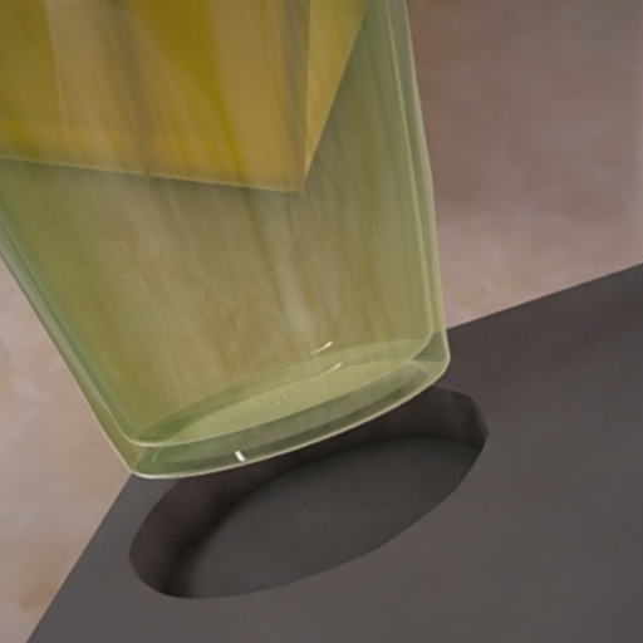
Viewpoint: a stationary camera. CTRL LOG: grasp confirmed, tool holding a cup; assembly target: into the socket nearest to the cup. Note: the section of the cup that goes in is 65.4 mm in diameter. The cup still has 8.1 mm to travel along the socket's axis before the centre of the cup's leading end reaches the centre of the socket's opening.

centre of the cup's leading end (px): [287, 415]
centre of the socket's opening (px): [301, 478]
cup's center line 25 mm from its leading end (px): [243, 284]
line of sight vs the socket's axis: 66 degrees
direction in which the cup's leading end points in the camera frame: [0.32, 0.91, 0.25]
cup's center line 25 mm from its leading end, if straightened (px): [233, 291]
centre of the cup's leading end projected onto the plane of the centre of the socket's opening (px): [303, 452]
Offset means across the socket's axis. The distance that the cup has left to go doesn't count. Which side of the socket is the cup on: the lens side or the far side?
the far side
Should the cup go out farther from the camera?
No
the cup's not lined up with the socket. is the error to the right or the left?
to the right
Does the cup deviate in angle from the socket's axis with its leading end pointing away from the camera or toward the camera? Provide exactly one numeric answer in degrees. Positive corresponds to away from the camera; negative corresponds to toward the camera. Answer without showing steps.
-9
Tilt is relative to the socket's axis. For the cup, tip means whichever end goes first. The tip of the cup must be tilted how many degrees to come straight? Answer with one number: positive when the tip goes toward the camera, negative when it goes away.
-9°
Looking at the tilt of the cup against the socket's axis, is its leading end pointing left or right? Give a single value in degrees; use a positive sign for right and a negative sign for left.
-5
